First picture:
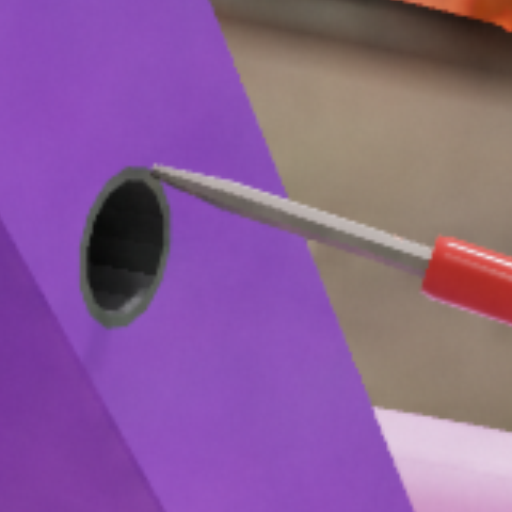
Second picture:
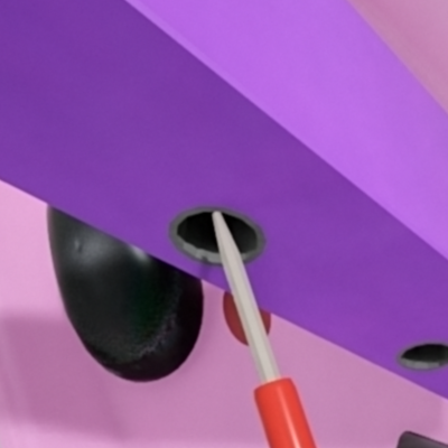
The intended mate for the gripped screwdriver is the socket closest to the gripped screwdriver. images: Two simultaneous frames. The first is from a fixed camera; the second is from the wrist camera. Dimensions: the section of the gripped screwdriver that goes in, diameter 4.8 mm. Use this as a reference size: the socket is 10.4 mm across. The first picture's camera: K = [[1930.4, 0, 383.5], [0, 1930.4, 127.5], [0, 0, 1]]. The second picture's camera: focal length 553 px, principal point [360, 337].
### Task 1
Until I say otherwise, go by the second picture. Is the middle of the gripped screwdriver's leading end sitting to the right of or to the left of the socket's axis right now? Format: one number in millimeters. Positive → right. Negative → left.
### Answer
-0.5
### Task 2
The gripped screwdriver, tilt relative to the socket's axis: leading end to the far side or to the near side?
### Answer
near side
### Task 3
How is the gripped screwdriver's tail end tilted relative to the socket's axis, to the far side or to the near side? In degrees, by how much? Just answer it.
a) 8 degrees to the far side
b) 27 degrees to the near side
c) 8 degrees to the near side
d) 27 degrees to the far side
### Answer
a
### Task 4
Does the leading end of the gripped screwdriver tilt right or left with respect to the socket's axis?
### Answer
left
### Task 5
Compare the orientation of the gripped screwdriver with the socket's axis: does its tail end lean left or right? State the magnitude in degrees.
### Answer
right, 21 degrees
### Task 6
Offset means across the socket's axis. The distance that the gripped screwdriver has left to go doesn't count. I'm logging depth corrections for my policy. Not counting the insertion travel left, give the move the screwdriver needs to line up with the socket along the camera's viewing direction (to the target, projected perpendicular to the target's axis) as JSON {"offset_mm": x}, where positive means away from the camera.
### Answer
{"offset_mm": 6.0}
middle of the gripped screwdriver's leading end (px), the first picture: [152, 170]
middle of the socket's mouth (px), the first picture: [126, 247]
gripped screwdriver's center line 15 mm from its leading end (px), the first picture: [340, 233]
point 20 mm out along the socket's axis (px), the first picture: [363, 290]
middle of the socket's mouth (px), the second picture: [218, 238]
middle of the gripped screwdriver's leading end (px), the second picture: [216, 214]
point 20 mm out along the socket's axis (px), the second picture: [203, 379]
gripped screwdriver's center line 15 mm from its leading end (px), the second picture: [253, 327]
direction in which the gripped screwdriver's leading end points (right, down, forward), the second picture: [-0.34, -0.91, 0.25]
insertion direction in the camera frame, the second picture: [-0.04, -0.87, 0.49]
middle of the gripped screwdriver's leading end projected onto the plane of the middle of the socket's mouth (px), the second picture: [217, 207]
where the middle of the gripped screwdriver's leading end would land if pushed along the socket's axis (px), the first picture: [140, 168]
